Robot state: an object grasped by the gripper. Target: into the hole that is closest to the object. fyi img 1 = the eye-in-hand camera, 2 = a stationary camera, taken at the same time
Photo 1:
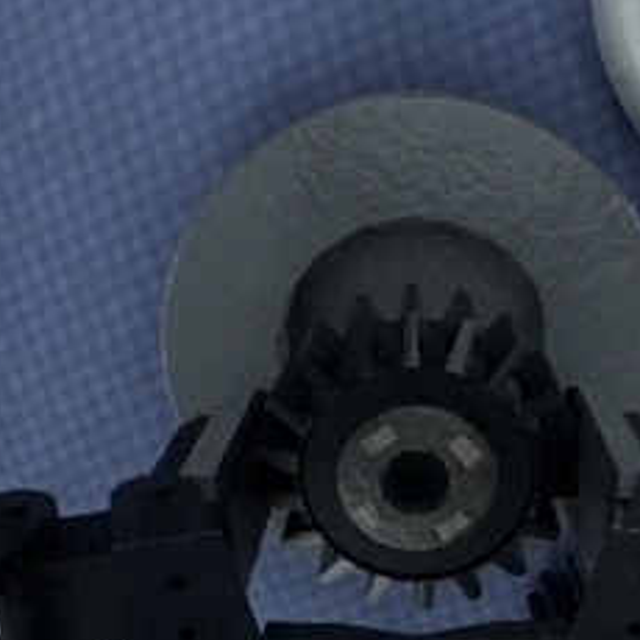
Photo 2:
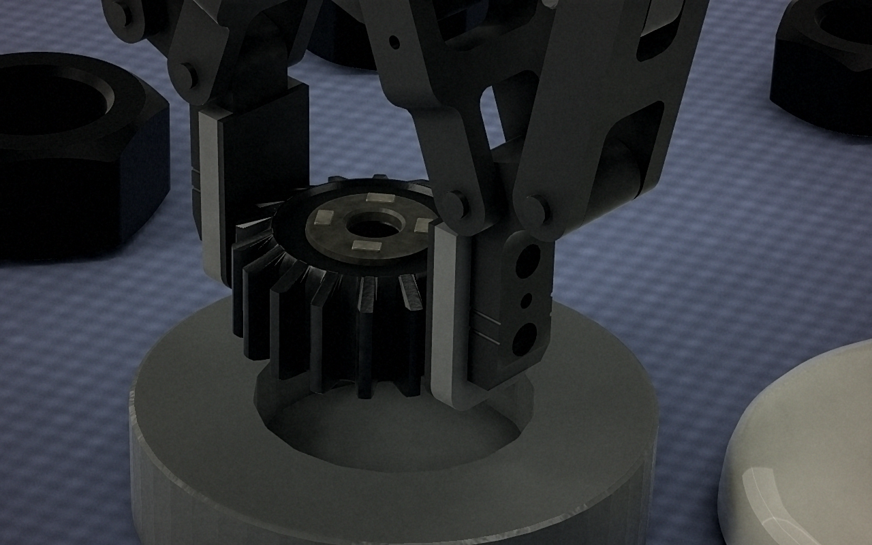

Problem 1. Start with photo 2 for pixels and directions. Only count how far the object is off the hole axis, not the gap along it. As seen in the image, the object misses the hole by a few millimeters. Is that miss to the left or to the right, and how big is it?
To the left, 5 mm

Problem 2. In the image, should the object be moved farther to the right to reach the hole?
Yes

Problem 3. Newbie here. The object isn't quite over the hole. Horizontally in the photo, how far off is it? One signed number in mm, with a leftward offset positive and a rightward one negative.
+5 mm

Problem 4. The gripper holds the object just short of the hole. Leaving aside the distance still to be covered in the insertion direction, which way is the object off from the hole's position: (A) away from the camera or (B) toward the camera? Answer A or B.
B
